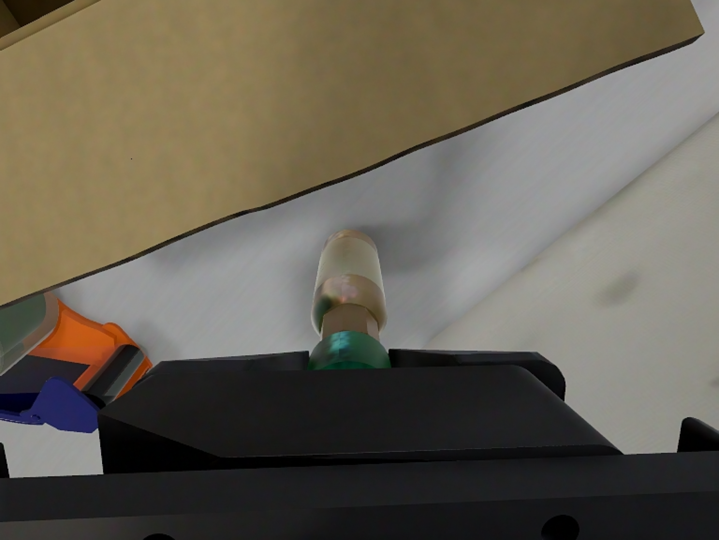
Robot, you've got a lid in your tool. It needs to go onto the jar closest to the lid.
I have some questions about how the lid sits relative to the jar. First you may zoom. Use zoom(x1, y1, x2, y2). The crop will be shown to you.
zoom(300, 280, 440, 420)
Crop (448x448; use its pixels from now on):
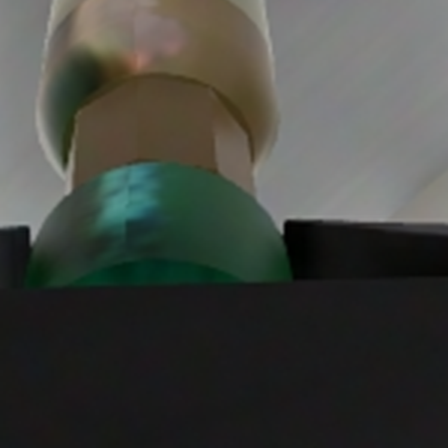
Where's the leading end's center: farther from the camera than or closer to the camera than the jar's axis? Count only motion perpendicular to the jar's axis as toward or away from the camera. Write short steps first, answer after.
Leading end at (159, 279), jar at (158, 239)
Gap along the axis ≈ 11.5 mm
Pushed straight on, it lands at (158, 217)
Its miss has a component of 21.7 px closer to the camera
Scale that way ≈ 6.05 px/mm
Offset = 21.7 / 6.05 = 3.6 mm
Final answer: Closer
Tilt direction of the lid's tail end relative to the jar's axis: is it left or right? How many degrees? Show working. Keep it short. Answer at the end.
Leading end at (159, 279)
10 mm back along its center line: (161, 329)
If it were straight, that would be at (161, 341)
The difference has a component of 0.4 px right
At about 8.84 px/mm, that's 0.4 / 8.84 = 0.0 mm
Its tail end leans asin(0.0 / 10) = 0° that way
Final answer: 0 degrees
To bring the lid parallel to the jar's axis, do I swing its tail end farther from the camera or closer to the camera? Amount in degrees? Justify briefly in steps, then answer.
If it were straight, the lid would be seen about 42° from end-on
It's seen about 32° from end-on
Its tail end leans 42 - 32 = 10° closer to the camera, so its leading end points farther from the camera
Final answer: 10 degrees farther
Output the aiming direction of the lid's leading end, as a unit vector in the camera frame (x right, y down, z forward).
[-0.04, -0.29, 0.95]
